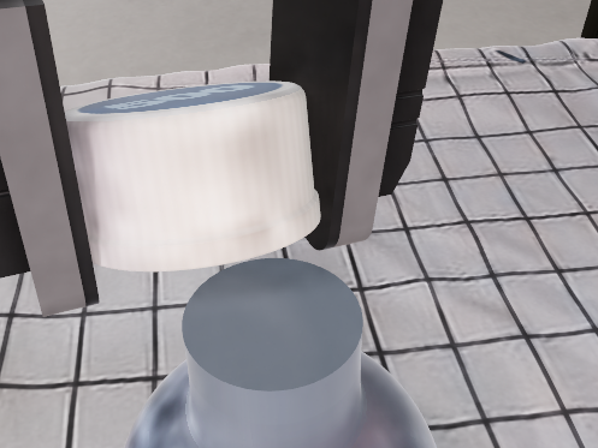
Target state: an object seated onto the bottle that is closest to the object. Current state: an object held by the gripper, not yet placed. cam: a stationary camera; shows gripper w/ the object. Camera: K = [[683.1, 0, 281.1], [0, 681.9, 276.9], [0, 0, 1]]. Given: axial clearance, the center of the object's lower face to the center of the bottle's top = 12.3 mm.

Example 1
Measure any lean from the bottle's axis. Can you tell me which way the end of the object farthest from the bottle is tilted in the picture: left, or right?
Left

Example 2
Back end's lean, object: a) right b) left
b

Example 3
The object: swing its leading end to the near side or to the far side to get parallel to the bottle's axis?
far side

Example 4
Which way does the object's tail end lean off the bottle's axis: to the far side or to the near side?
far side

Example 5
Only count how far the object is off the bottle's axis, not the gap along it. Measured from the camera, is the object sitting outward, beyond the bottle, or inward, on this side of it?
Outward
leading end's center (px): x=202, y=229
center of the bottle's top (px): x=272, y=318
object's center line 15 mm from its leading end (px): x=184, y=113
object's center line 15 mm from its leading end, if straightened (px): x=188, y=129
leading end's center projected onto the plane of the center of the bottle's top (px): x=210, y=295
